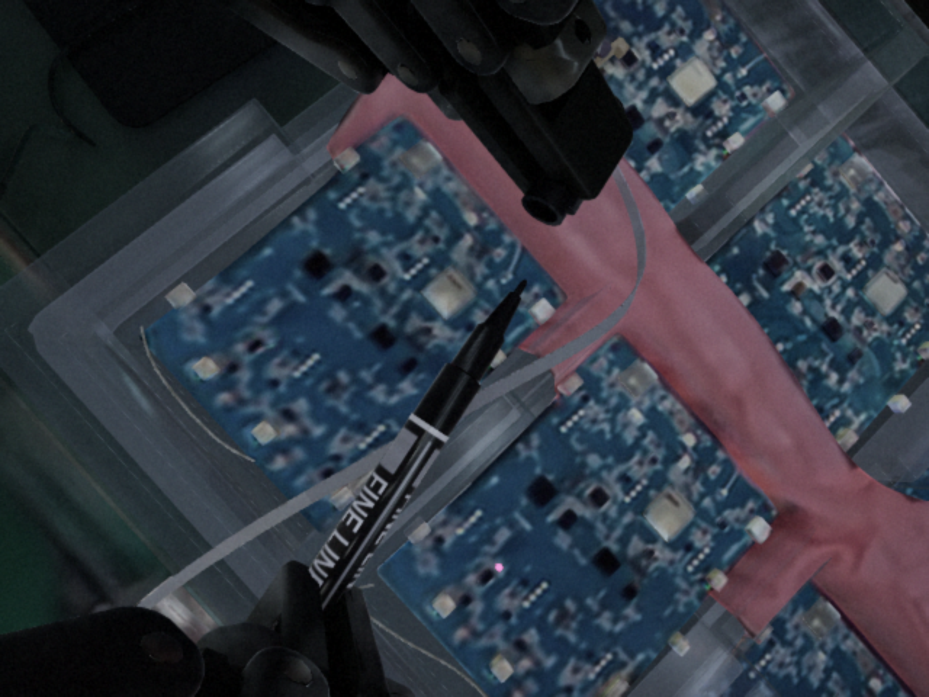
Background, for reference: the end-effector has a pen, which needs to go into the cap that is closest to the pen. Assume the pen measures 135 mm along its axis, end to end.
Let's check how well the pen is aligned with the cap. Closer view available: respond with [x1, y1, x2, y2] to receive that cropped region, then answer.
[460, 150, 680, 370]
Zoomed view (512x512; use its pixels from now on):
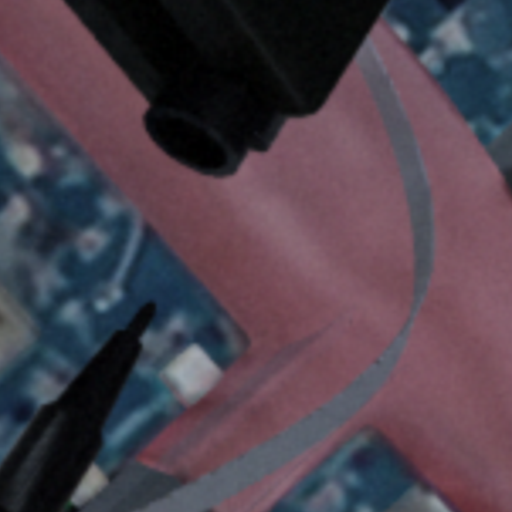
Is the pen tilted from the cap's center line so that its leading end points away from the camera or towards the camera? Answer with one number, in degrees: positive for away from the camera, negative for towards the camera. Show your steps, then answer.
If it were straight, the pen would be seen about 71° from end-on
It's seen about 72° from end-on
Its tail end leans 72 - 71 = 1° away from the camera, so its leading end points towards the camera
Answer: -1
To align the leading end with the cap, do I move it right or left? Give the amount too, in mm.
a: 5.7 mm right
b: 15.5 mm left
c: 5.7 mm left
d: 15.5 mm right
c
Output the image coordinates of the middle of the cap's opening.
(190, 142)
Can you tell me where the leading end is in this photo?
(153, 302)
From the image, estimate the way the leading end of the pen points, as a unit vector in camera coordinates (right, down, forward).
[0.55, -0.82, 0.14]
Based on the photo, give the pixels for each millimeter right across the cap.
10.0
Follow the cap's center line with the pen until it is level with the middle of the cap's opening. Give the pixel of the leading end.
(233, 179)
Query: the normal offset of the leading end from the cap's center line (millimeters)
6.0
